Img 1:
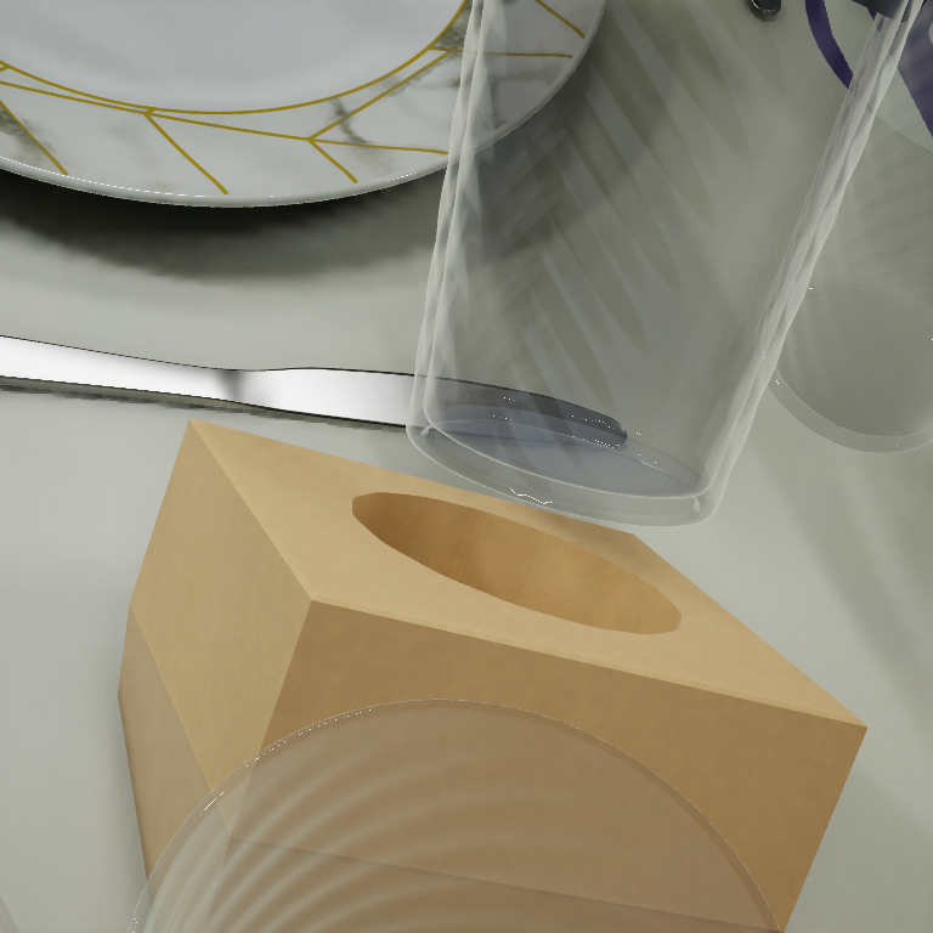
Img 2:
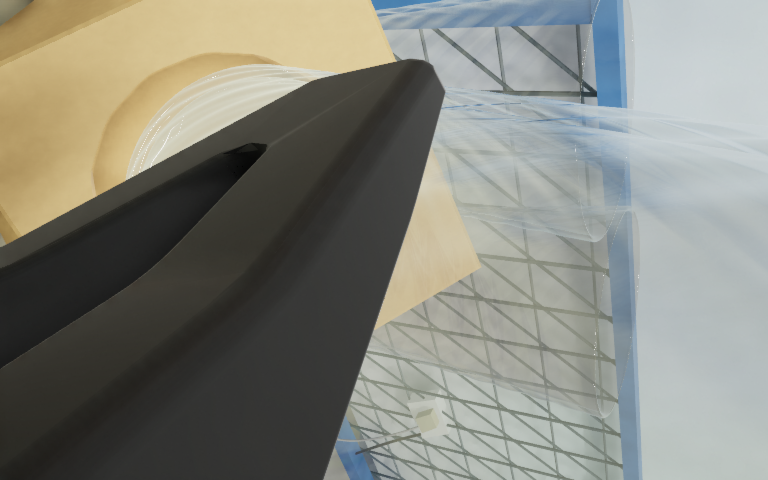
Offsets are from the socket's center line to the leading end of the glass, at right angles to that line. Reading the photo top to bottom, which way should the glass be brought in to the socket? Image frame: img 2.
Toward the bottom
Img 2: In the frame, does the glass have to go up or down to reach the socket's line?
It has to go down in the frame.
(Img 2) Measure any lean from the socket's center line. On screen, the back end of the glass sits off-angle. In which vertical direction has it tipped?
Down
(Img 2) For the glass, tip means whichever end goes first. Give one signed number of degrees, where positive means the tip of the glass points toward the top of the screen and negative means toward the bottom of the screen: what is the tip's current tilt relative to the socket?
5
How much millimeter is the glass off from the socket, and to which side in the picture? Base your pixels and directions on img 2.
3.2 mm to the right
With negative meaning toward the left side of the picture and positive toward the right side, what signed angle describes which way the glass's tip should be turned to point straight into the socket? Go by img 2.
+4°
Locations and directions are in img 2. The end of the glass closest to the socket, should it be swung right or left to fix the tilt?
It should be swung right.
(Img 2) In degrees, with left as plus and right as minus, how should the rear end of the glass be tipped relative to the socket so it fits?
+4°
